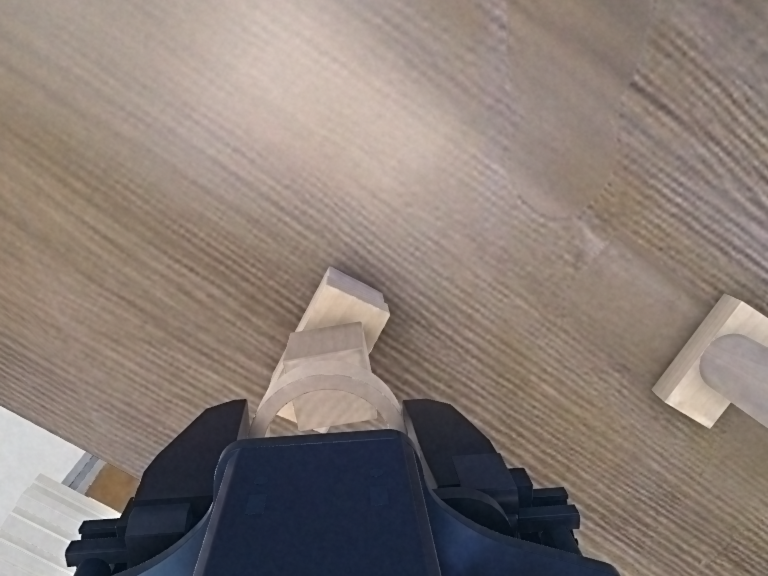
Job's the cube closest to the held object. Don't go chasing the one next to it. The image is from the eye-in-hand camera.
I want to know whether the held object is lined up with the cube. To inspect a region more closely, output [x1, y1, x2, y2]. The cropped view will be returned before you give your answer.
[190, 220, 490, 520]
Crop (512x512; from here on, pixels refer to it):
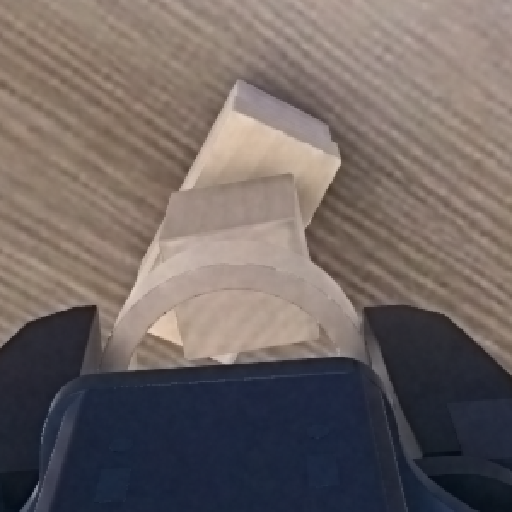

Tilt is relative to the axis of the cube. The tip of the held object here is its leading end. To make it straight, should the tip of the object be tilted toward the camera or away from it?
The tip should be tilted 8.4° toward the camera.

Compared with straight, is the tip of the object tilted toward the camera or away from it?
The tip is tilted 8.4° away from the camera.

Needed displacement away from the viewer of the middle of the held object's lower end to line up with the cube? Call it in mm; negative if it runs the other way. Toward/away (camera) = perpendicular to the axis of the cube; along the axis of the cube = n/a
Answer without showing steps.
9
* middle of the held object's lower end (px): (239, 362)
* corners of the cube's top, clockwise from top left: (156, 240), (298, 216), (320, 341), (182, 364)
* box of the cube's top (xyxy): [156, 216, 320, 364]
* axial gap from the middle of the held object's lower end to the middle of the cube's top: 49 mm
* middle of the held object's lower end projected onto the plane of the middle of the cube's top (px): (244, 250)
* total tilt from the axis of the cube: 8.4°
